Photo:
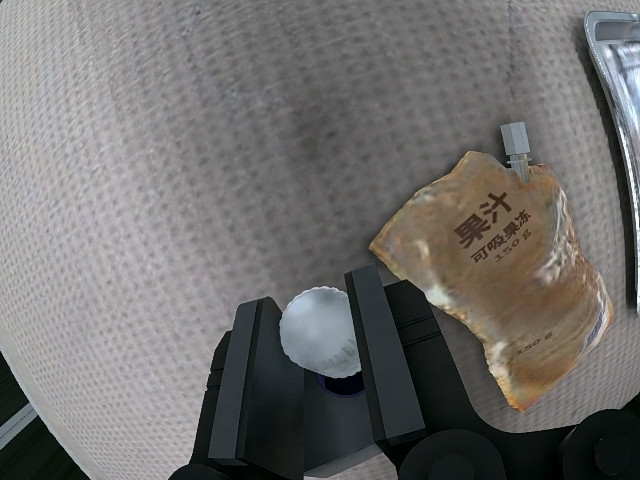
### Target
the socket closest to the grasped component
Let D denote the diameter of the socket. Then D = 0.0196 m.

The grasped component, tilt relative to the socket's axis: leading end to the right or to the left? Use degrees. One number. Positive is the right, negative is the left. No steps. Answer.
9
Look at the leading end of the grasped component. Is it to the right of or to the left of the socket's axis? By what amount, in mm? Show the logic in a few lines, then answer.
Leading end at x=340, y=344, socket at x=347, y=365
Gap along the axis ≈ 15.3 mm
Pushed straight in, it lands at x=348, y=365
Its miss has a component of 1.1 px to the right
Scale that way ≈ 3.21 px/mm
Offset = 1.1 / 3.21 = 0.3 mm
Answer: 0.3 mm right
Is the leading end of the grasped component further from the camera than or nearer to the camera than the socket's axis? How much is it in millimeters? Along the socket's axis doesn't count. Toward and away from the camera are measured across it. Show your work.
Leading end at x=340, y=344, socket at x=347, y=365
Gap along the axis ≈ 15.3 mm
Pushed straight in, it lands at x=348, y=365
Its miss has a component of 0.1 px further from the camera
Scale that way ≈ 2.86 px/mm
Offset = 0.1 / 2.86 = 0.0 mm
Answer: 0.0 mm
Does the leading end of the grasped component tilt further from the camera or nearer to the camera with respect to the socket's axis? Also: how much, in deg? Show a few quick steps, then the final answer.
Leading end at x=340, y=344
20 mm back along its center line: x=316, y=325
If it were straight, that would be at x=325, y=304
The difference has a component of 14.8 px nearer to the camera
At about 3.83 px/mm, that's 14.8 / 3.83 = 3.9 mm
Its back end leans asin(3.9 / 20) = 11° that way, so its leading end points further from the camera
Answer: 11° further
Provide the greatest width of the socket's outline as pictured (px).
63
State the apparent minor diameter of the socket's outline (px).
56
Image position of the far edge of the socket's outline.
x=337, y=340
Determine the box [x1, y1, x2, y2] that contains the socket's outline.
[316, 338, 378, 394]
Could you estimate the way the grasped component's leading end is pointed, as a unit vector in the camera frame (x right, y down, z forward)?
[0.31, 0.51, 0.80]
